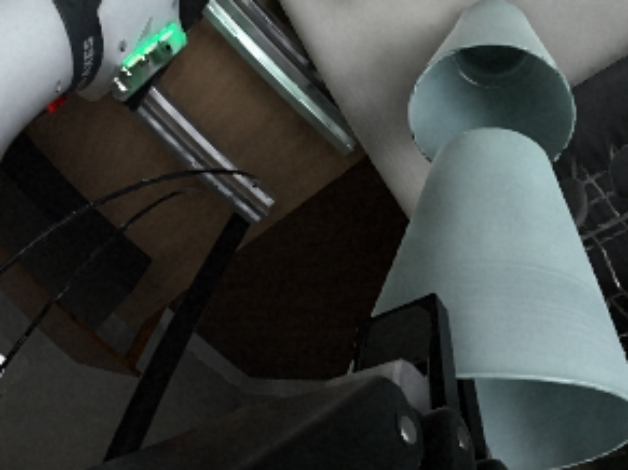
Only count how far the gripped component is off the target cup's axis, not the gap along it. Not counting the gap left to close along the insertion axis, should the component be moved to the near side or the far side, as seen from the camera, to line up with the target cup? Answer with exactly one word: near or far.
near
